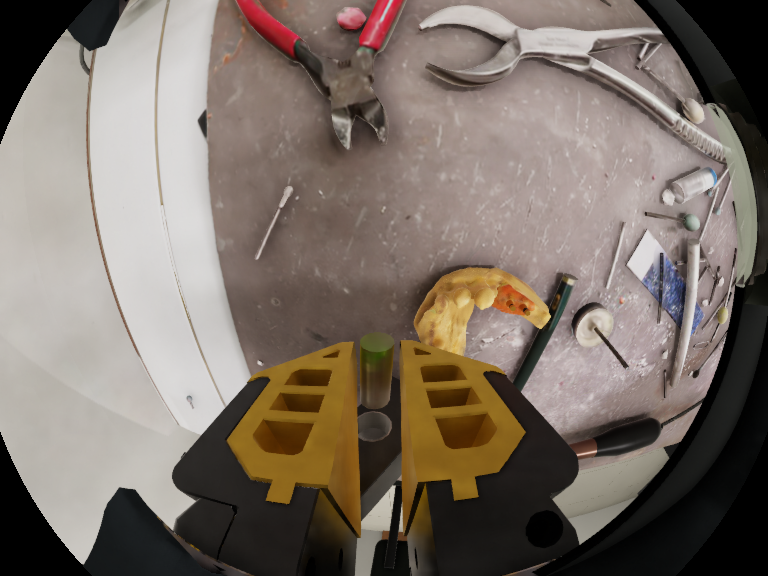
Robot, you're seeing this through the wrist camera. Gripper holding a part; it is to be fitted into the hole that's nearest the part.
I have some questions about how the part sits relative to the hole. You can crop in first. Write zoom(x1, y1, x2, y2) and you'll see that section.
zoom(290, 320, 480, 510)
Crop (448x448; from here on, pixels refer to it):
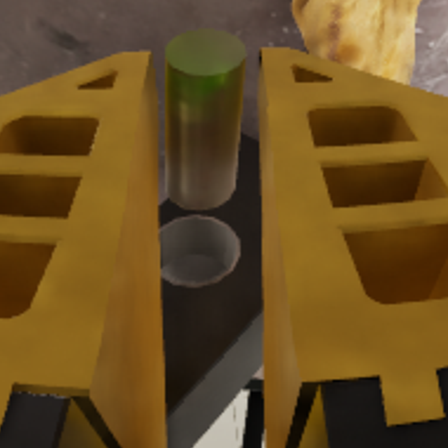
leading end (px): (200, 184)
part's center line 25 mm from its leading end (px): (204, 59)
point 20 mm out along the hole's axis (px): (196, 179)
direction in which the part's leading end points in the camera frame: [-0.04, 0.92, 0.39]
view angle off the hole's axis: 37.8°
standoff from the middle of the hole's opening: 23.5 mm
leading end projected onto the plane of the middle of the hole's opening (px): (197, 268)
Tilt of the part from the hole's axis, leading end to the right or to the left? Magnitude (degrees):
0.0°
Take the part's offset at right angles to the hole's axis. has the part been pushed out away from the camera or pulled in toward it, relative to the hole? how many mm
pulled in toward the camera, 4.5 mm
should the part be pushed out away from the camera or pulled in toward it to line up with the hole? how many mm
pushed out away from the camera, 4.5 mm
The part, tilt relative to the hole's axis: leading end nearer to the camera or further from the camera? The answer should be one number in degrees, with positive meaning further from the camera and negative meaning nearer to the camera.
-1.0
